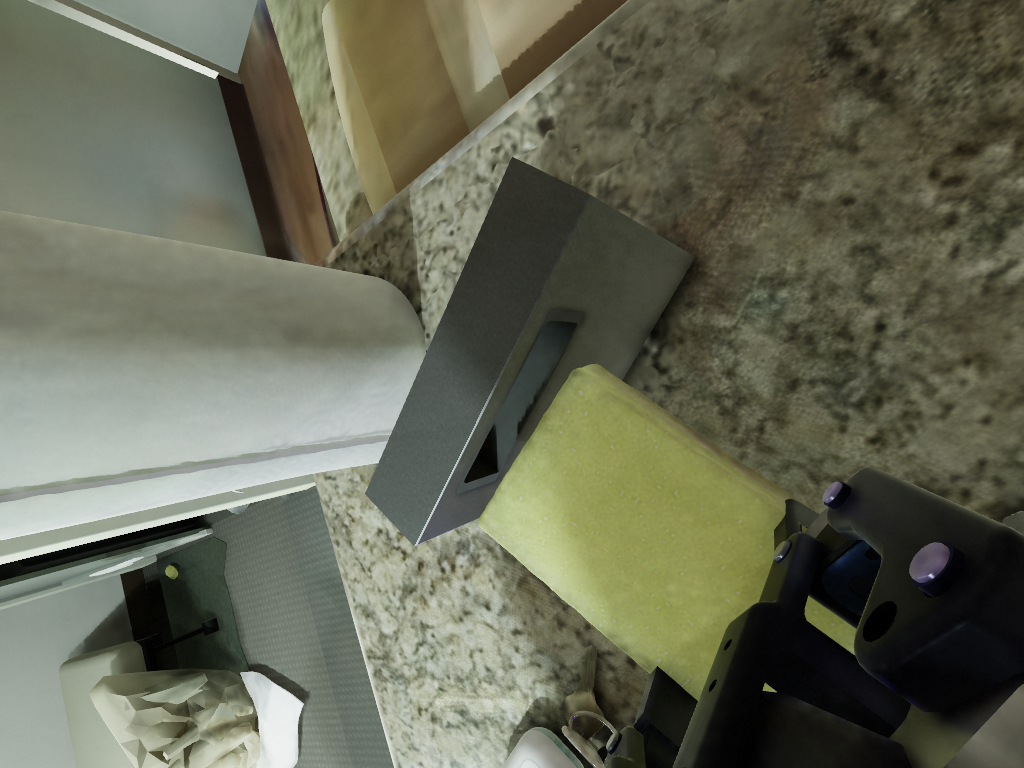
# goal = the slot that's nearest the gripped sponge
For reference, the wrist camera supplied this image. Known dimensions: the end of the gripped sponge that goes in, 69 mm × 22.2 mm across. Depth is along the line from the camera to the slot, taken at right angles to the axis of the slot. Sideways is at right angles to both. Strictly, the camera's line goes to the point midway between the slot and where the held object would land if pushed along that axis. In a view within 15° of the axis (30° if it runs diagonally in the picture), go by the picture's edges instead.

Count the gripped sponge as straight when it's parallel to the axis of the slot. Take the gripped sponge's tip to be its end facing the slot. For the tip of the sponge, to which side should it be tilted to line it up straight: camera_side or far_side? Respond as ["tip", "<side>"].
["tip", "far_side"]
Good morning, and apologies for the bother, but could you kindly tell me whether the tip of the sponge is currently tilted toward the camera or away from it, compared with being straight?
Toward
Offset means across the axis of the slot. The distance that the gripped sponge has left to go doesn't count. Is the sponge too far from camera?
No
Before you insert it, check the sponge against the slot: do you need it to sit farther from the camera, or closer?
Farther
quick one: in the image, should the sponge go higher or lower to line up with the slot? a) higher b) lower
a
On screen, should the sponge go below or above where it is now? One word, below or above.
above
